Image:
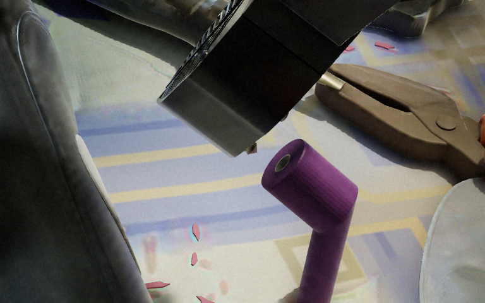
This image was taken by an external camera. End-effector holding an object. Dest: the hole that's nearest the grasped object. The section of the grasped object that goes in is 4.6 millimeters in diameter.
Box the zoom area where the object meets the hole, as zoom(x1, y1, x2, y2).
zoom(230, 80, 330, 180)
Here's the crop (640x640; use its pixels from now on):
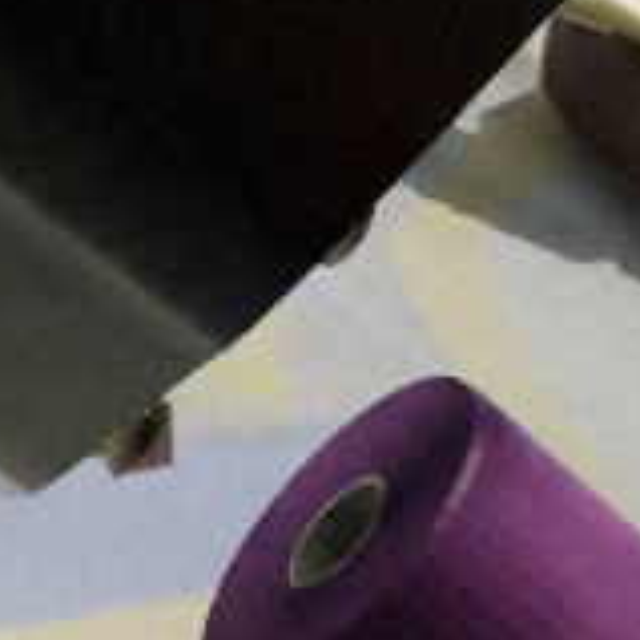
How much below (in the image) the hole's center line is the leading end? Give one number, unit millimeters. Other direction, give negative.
+2.6
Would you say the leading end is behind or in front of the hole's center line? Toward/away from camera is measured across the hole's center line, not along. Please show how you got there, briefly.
Leading end at (173, 464), hole at (337, 532)
Gap along the axis ≈ 8.1 mm
Pushed straight in, it lands at (294, 566)
Its miss has a component of 10.8 px away from the viewer
Scale that way ≈ 7.62 px/mm
Offset = 10.8 / 7.62 = 1.4 mm
=> behind
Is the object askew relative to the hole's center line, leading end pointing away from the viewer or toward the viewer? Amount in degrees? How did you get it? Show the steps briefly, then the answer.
If it were straight, the object would be seen about 70° from end-on
It's seen about 77° from end-on
Its tail end leans 77 - 70 = 7° away from the viewer, so its leading end points toward the viewer
=> 7° toward
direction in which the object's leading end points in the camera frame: [0.78, 0.59, 0.22]
